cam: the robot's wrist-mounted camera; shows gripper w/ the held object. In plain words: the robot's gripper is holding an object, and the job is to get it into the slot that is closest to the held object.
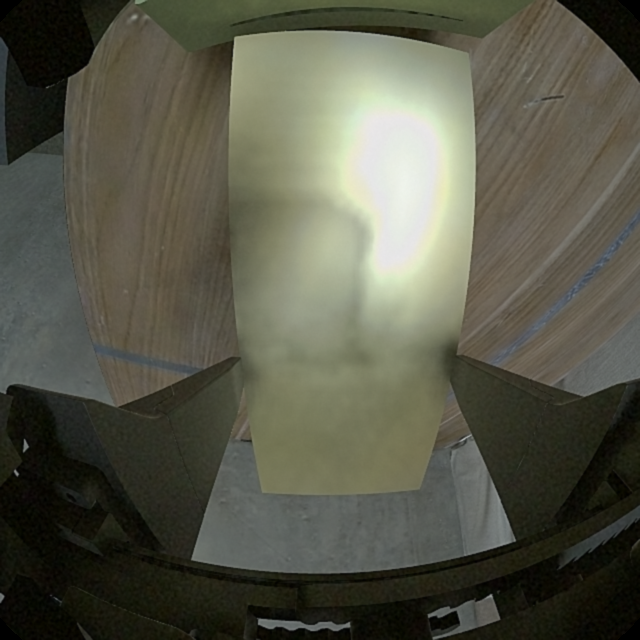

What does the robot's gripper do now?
Tilt the object's rear end 5.8° right and 5.2° farther from the camera, pivoting on its leading end. Then push it straight in.

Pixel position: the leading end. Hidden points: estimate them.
(356, 32)

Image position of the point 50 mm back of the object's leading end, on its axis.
(358, 165)

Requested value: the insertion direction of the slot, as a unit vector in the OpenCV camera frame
[-0.11, -0.91, -0.41]

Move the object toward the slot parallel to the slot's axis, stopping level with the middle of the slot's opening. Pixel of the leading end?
(352, 10)
